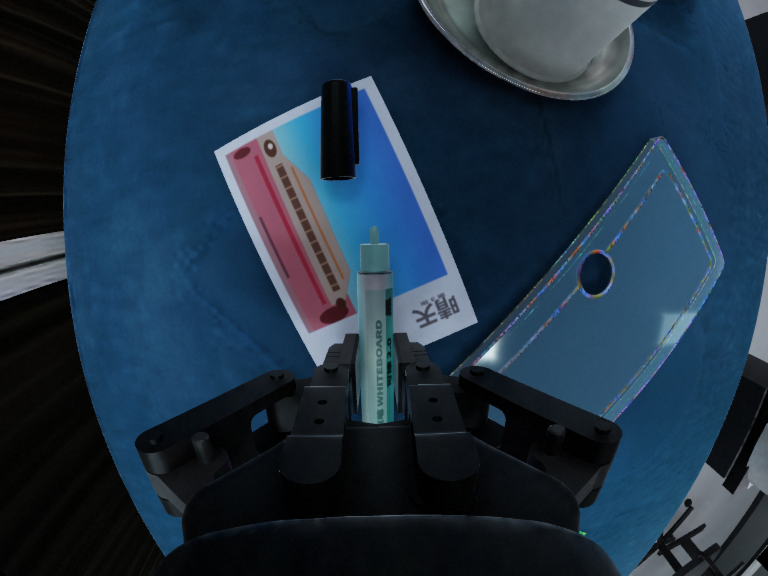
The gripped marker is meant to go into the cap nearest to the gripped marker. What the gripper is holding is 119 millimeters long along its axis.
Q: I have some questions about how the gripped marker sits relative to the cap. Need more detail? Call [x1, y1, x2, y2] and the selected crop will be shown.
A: [280, 120, 480, 320]
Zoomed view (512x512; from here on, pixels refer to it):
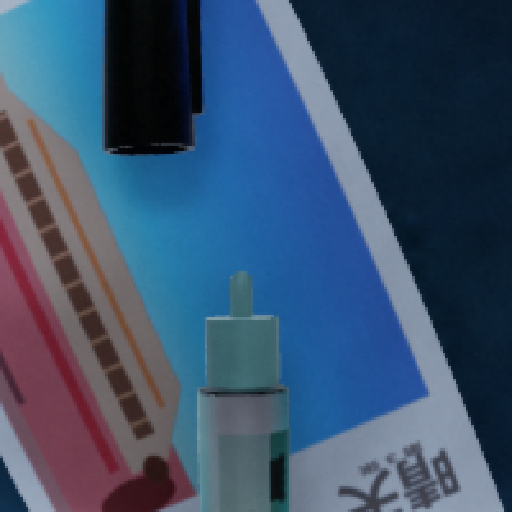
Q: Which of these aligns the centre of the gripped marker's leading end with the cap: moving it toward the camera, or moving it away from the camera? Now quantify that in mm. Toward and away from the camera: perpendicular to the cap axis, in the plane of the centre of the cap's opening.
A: Hard to tell from this view: somewhere between 2.0 mm away and 18.0 mm away. A closer look or another angle would help.
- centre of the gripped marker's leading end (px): (241, 271)
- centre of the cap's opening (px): (149, 150)
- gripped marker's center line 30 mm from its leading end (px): (244, 445)
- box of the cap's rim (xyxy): [110, 145, 188, 154]
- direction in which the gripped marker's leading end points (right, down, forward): [-0.01, -0.98, -0.18]
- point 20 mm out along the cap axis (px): (153, 262)
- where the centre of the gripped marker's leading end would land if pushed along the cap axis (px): (237, 142)
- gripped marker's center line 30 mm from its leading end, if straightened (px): (247, 444)
